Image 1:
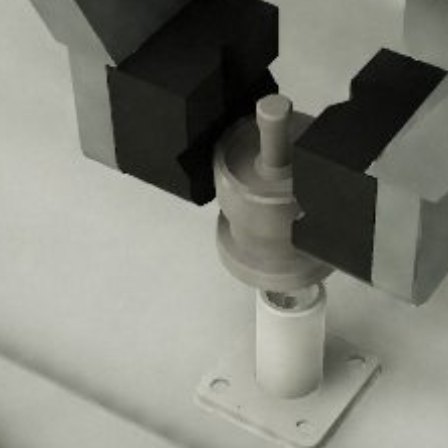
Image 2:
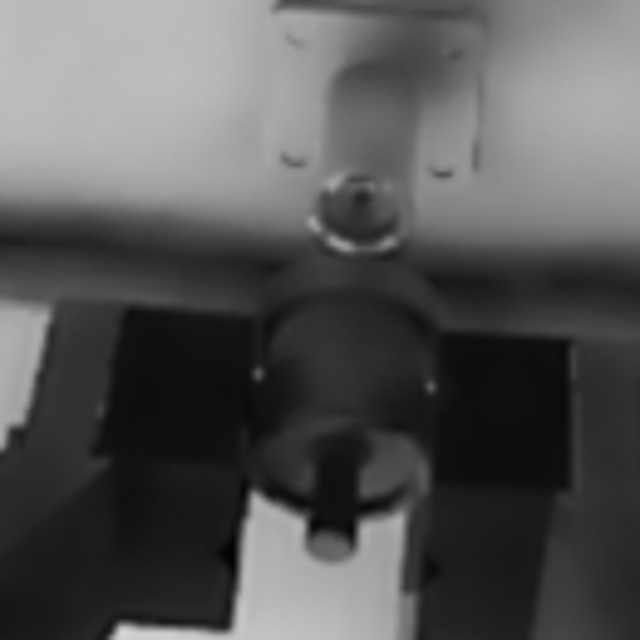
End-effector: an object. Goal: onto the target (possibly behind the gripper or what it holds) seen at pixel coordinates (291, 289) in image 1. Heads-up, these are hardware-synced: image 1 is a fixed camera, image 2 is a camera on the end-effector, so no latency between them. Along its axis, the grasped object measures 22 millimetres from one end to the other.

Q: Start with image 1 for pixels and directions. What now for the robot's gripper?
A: Tilt the object's tail end 3° right and 7° away from the camera, pivoting on its leading end. Shift the object 1 mm right and 2 mm away from the camera. Then slide it straight on.
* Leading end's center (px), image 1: (282, 242)
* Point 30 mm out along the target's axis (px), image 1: (297, 88)
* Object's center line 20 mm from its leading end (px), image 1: (275, 118)
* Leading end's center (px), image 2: (351, 317)
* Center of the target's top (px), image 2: (360, 214)
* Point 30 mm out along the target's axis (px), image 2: (329, 486)
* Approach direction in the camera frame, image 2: [0.12, -0.44, 0.89]
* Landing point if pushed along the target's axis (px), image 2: (359, 238)
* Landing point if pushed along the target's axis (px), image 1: (281, 301)
